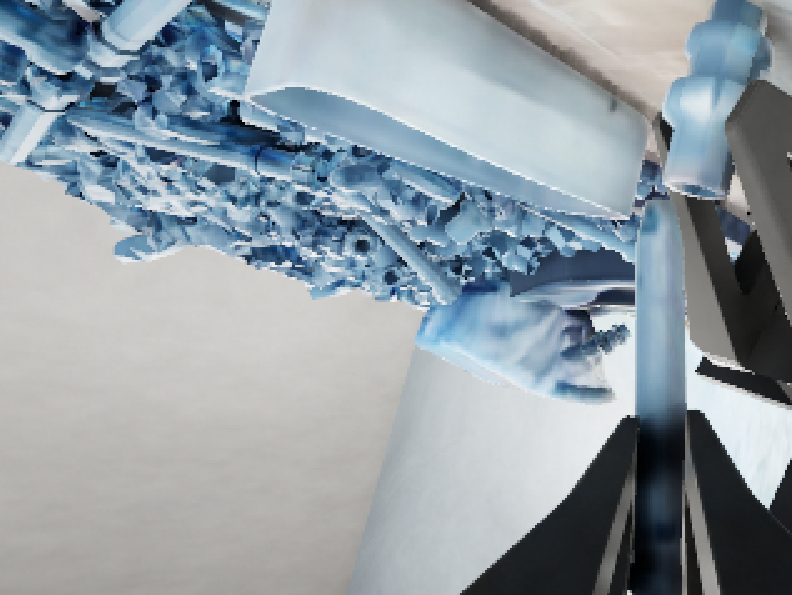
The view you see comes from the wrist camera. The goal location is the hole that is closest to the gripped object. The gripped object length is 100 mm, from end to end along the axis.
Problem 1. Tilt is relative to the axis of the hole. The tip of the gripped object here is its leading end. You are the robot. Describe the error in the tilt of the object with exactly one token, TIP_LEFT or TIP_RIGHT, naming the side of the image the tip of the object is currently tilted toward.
TIP_LEFT
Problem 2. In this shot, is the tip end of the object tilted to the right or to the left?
It's tilted to the left.
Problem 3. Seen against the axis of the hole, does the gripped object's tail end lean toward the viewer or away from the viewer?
toward
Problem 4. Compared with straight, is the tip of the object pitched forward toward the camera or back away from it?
The tip is pitched back away from the camera.
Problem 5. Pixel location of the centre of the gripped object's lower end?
[658, 204]
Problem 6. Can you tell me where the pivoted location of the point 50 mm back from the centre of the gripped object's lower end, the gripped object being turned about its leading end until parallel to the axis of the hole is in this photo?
[605, 426]
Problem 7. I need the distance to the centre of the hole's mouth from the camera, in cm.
12.8 cm
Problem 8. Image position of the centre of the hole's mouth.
[694, 190]
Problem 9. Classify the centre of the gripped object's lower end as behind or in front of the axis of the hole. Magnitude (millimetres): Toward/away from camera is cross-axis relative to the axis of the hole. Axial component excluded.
Unclear from this view: somewhere between 9.0 mm in front and 2.0 mm behind. I'd look again from closer, or from another side.
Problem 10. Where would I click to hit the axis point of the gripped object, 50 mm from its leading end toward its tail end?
[660, 438]
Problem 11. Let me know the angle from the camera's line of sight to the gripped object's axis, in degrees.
68.2°
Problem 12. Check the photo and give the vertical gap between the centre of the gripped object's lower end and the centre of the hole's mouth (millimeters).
5.0 mm
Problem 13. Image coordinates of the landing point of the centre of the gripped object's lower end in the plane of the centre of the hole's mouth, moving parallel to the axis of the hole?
[664, 183]
